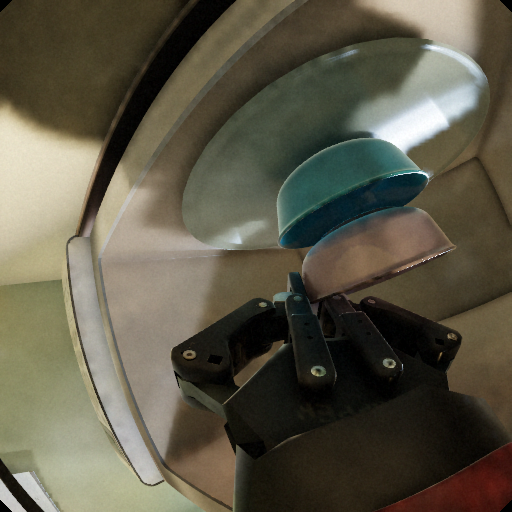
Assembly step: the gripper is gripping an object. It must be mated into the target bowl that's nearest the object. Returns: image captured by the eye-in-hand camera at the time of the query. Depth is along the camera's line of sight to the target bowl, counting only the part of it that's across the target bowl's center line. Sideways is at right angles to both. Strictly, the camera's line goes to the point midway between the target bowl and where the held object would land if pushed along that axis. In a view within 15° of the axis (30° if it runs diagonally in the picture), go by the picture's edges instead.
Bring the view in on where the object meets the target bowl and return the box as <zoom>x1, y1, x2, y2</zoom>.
<zoom>190, 100, 490, 400</zoom>
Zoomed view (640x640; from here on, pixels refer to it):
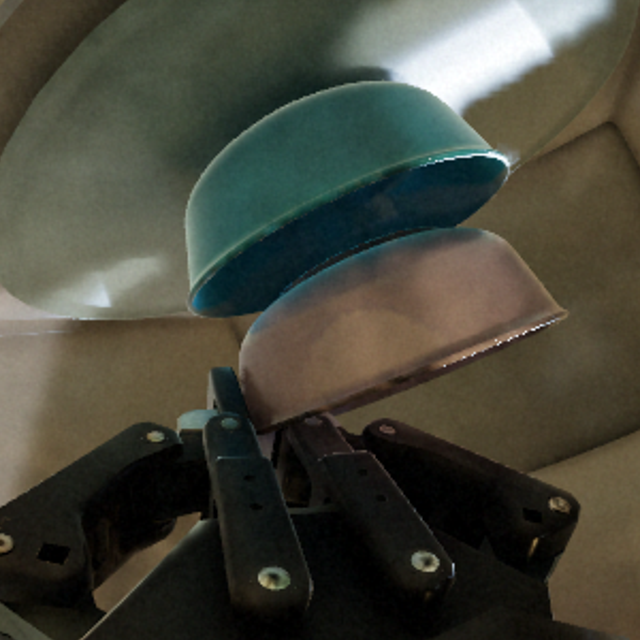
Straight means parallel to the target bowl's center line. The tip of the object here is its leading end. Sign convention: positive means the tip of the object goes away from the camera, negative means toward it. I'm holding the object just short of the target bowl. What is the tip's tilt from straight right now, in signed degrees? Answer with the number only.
5
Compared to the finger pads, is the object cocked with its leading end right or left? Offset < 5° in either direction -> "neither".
Left
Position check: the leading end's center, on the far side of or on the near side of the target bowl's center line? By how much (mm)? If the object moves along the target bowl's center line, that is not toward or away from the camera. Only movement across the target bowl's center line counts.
Can't tell exactly from this view: somewhere between 5.0 mm to the far side and 19.0 mm to the far side. I'd look again from closer, or from another side.
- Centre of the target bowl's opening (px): (354, 248)
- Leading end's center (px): (363, 273)
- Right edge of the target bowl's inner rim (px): (502, 180)
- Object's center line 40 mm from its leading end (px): (405, 385)
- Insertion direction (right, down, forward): [-0.32, -0.92, 0.22]
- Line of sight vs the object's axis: 76°
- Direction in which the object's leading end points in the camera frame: [-0.27, -0.92, 0.28]
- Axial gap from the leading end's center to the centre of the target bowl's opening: 7.1 mm
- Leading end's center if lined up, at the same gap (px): (363, 268)
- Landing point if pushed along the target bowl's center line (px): (354, 254)
